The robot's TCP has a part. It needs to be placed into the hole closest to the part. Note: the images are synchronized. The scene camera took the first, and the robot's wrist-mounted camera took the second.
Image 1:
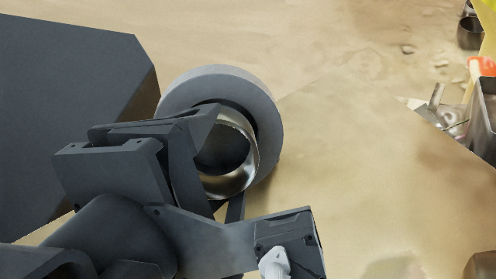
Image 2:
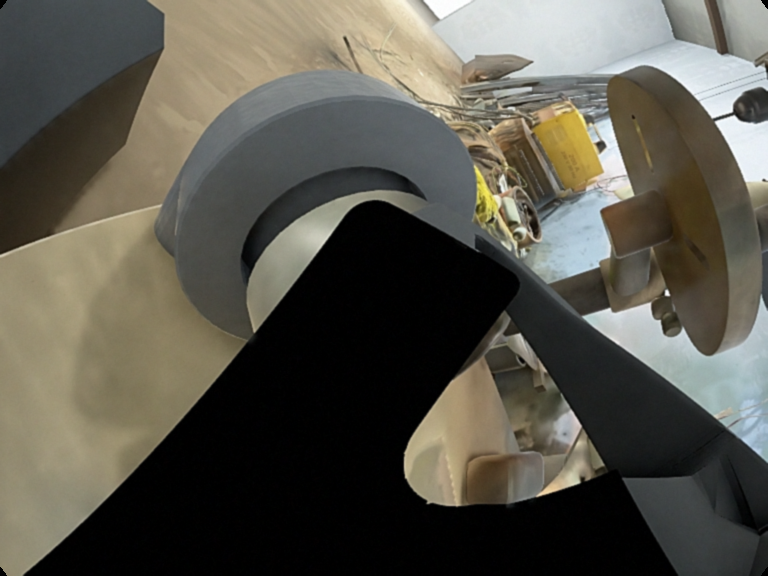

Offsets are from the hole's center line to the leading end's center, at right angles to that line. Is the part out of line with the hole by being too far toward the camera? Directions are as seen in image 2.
Yes
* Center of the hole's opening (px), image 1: (217,137)
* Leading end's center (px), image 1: (214,143)
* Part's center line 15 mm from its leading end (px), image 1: (214,151)
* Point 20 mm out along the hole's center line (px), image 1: (217,149)
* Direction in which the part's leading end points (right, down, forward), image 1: [-0.07, -0.37, 0.93]
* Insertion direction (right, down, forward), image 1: [-0.05, -0.39, 0.92]
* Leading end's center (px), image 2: (353,281)
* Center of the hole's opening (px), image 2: (342,255)
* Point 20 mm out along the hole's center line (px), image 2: (368,310)
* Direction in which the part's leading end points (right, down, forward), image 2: [-0.43, -0.73, 0.53]
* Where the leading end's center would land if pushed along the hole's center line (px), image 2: (339,250)
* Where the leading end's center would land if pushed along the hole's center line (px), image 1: (214,136)
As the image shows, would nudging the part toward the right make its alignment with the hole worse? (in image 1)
No
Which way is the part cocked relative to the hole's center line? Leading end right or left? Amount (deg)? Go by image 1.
Left, 1°
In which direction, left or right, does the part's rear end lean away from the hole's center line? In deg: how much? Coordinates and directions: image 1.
Right, 1°
